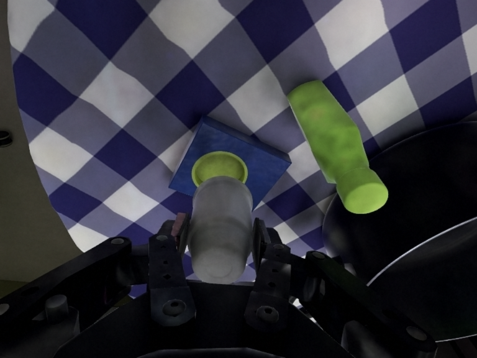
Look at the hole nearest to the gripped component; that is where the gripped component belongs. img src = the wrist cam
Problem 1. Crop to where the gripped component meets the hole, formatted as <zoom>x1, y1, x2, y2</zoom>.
<zoom>110, 60, 400, 350</zoom>
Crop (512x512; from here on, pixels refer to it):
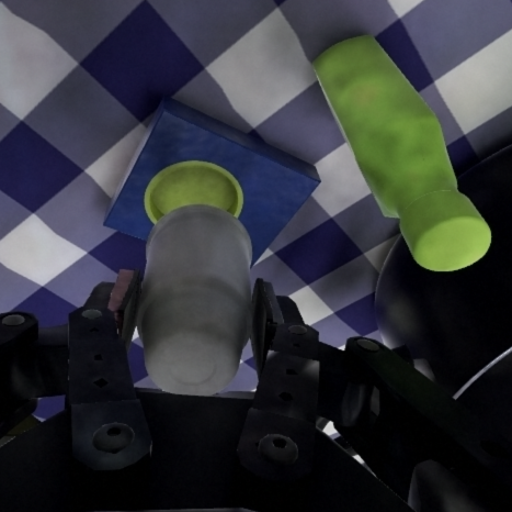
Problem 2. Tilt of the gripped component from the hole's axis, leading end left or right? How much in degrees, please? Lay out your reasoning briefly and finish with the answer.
Leading end at (199, 252)
50 mm back along its center line: (194, 324)
If it were straight, that would be at (203, 350)
The difference has a component of 7.6 px left
At about 2.91 px/mm, that's 7.6 / 2.91 = 2.6 mm
Its rear end leans asin(2.6 / 50) = 3° that way, so its leading end points right
Answer: 3 deg right
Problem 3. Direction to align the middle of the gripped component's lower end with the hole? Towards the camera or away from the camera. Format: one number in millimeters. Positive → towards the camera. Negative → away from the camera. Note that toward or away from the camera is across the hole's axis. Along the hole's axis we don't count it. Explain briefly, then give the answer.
Leading end at (199, 252), hole at (194, 202)
Gap along the axis ≈ 52.7 mm
Pushed straight in, it lands at (196, 182)
Its miss has a component of 20.4 px towards the camera
Scale that way ≈ 1.52 px/mm
Offset = 20.4 / 1.52 = 13.4 mm
Answer: -13.4
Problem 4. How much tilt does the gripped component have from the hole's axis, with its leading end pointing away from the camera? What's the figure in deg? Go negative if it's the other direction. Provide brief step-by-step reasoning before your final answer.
If it were straight, the gripped component would be seen about 44° from end-on
It's seen about 29° from end-on
Its rear end leans 44 - 29 = 15° towards the camera, so its leading end points away from the camera
Answer: +15
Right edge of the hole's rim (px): (238, 201)
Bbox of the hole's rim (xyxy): [149, 165, 238, 235]
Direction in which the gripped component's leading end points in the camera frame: [-0.02, -0.40, 0.91]
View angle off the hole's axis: 38 deg
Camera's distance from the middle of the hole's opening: 25.3 cm
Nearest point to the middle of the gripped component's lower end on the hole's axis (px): (196, 273)
